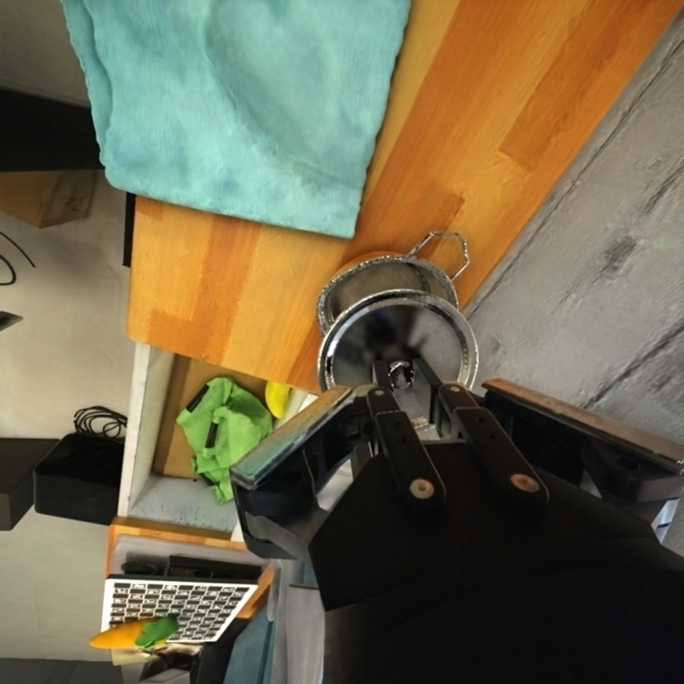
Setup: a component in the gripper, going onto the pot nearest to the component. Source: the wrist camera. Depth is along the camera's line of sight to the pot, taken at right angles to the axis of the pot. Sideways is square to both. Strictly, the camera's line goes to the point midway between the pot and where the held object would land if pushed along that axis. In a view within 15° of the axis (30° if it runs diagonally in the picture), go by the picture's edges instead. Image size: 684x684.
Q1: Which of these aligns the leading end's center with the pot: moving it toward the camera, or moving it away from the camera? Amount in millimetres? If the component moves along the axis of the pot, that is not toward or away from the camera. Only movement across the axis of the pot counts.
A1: Toward, 10.8 mm
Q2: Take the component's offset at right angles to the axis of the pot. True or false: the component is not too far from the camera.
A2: False
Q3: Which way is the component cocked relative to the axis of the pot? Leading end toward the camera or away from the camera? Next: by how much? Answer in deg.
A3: Away, 13 deg
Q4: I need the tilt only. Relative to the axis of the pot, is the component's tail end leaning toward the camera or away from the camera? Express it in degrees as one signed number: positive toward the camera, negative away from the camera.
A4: 13
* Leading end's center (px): (396,367)
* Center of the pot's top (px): (387,323)
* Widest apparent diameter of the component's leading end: 137 px
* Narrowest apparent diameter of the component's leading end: 123 px
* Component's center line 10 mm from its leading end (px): (399,374)
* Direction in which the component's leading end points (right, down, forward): [-0.01, -0.32, 0.95]
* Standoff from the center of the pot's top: 36.8 mm
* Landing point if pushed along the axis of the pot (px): (385,337)
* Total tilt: 14 deg
